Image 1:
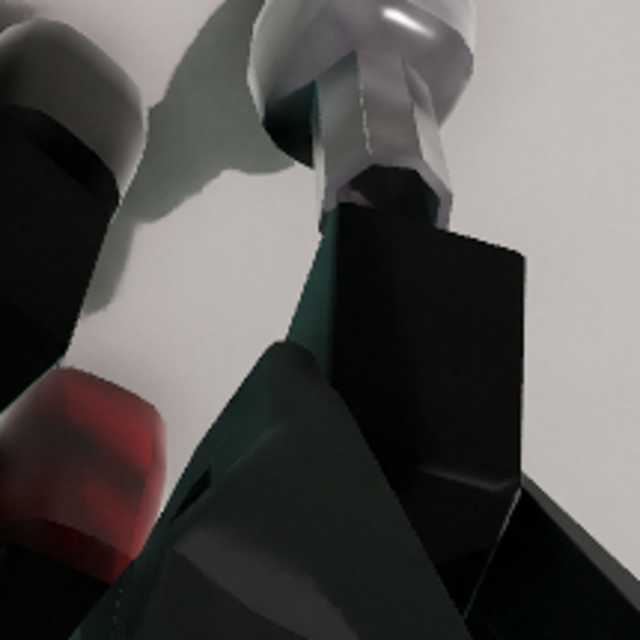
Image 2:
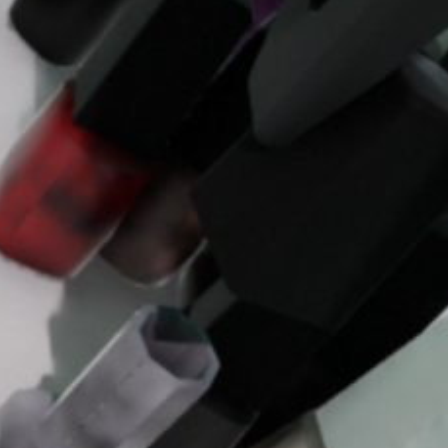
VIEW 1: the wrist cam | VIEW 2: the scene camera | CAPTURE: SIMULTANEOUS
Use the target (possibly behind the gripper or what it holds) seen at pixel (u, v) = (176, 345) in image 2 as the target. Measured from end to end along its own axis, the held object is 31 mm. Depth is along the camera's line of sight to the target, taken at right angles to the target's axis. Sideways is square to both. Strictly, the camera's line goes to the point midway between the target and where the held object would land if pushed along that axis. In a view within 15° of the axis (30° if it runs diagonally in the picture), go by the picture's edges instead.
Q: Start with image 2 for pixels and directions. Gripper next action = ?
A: Swing the held object's tail end 6 degrees closer to the camera, pivoting on its leading end. Then push it straight on.
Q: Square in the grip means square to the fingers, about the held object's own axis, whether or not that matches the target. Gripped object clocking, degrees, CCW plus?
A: +15°
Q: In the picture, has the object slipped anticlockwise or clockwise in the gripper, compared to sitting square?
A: anticlockwise
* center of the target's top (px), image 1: (385,213)
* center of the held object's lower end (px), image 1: (402,309)
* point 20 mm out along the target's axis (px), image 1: (400,313)
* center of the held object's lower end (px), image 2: (262,260)
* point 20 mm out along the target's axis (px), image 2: (261,257)
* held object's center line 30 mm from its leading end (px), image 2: (427,88)
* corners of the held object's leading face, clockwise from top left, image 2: (185,185), (290,231), (339,334), (229,294)
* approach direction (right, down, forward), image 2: [-0.56, 0.59, 0.58]
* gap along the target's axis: 20 mm
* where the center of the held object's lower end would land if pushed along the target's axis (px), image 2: (176,348)
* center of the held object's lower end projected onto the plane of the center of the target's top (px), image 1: (387,208)
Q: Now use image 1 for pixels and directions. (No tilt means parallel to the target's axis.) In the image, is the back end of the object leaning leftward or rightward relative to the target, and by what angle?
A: Leftward, 6°
